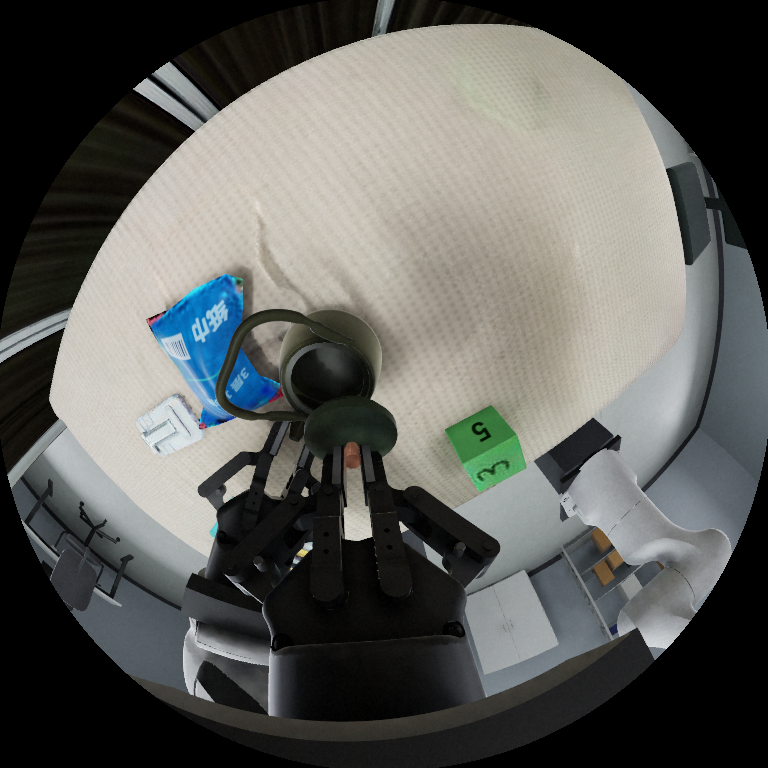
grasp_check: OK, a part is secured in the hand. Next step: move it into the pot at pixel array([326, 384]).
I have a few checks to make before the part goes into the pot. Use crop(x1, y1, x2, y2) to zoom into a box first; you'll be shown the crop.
crop(230, 290, 460, 520)
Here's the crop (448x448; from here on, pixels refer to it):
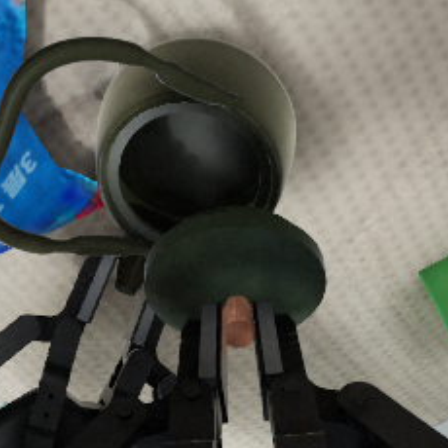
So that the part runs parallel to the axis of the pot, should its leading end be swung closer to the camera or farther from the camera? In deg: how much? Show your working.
Leading end at x=234, y=261
30 mm back along its center line: x=237, y=326
If it were straight, that would be at x=235, y=313
The difference has a component of 14.9 px farther from the camera
At about 2.25 px/mm, that's 14.9 / 2.25 = 6.6 mm
Its back end leans asin(6.6 / 30) = 13° that way, so its leading end points closer to the camera
So: farther, 13 degrees
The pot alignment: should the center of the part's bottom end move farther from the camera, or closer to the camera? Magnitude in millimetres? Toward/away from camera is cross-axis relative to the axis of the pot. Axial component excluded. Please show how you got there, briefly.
Leading end at x=234, y=261, pot at x=187, y=184
Gap along the axis ≈ 27.4 mm
Pushed straight in, it lands at x=233, y=224
Its miss has a component of 37.0 px farther from the camera
Scale that way ≈ 2.13 px/mm
Offset = 37.0 / 2.13 = 17.4 mm
So: closer, 17.4 mm
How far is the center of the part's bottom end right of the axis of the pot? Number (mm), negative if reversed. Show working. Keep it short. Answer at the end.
Leading end at x=234, y=261, pot at x=187, y=184
Gap along the axis ≈ 27.4 mm
Pushed straight in, it lands at x=233, y=224
Its miss has a component of 48.0 px right
Scale that way ≈ 2.42 px/mm
Offset = 48.0 / 2.42 = 19.8 mm
So: 19.8
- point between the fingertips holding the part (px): x=239, y=335
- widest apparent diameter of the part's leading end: 148 px
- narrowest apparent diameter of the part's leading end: 101 px
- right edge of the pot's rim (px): x=273, y=190
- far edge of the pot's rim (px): x=185, y=255
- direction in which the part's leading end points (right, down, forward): [-0.12, -0.63, 0.77]
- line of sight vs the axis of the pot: 27 degrees
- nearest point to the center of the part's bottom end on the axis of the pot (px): x=182, y=218
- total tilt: 13 degrees
